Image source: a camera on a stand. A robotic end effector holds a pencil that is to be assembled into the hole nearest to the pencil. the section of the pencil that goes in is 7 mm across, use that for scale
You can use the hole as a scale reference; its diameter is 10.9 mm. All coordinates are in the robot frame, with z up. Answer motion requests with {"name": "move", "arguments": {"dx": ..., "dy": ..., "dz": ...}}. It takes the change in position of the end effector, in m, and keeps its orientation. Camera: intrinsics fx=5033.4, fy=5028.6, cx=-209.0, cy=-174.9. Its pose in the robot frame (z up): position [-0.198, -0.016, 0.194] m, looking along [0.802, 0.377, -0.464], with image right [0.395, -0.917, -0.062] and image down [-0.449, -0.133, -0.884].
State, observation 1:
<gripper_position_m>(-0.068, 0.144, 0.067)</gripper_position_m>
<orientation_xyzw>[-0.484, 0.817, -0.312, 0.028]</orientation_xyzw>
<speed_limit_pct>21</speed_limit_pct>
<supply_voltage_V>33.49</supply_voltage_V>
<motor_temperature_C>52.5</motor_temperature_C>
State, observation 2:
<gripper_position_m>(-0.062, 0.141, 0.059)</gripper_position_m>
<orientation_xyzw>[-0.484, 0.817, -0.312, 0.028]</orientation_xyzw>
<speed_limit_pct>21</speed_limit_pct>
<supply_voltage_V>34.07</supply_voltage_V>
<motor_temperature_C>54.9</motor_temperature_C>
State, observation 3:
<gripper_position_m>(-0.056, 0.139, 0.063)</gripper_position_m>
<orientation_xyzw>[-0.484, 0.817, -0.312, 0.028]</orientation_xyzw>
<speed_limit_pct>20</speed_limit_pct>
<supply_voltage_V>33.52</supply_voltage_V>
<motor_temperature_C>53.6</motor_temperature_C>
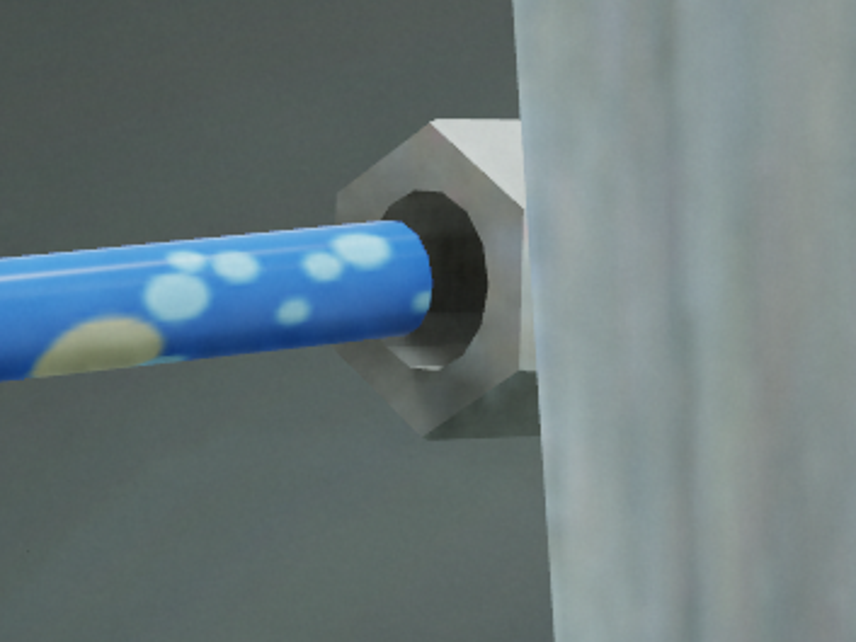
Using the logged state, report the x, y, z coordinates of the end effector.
(-0.056, 0.139, 0.063)

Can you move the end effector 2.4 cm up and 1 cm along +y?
{"name": "move", "arguments": {"dx": 0.000, "dy": 0.010, "dz": 0.024}}

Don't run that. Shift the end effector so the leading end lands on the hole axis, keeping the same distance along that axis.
{"name": "move", "arguments": {"dx": 0.000, "dy": 0.000, "dz": 0.000}}
